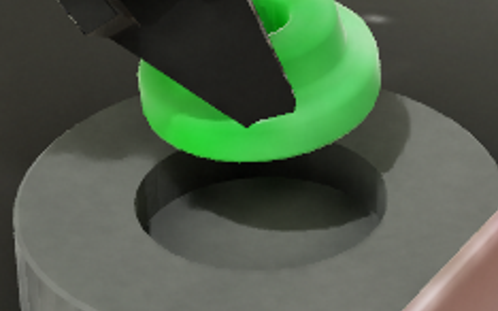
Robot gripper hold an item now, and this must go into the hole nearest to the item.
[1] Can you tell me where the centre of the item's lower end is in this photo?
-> (261, 94)
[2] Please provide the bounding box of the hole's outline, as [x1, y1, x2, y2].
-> [134, 131, 388, 271]
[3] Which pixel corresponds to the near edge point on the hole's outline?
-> (263, 271)
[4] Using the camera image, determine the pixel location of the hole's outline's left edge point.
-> (134, 203)
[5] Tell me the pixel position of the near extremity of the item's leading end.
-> (264, 163)
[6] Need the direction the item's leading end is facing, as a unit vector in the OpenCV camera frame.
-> [0.06, 0.80, 0.59]
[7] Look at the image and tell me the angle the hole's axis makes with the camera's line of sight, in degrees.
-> 57°
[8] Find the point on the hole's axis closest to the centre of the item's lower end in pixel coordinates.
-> (258, 112)
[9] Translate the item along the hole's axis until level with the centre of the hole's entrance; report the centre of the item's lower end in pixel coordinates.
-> (264, 179)
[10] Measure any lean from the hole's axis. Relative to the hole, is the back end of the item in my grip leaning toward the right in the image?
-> No
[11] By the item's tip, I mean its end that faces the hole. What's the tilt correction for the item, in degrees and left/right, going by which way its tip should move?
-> 4° left
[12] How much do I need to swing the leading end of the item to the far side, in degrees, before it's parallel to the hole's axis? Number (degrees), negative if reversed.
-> -3
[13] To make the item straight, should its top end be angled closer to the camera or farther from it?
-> It should be angled farther from the camera.
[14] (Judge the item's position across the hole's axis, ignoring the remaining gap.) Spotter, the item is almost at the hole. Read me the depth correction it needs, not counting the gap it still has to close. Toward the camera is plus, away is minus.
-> +4.8 mm
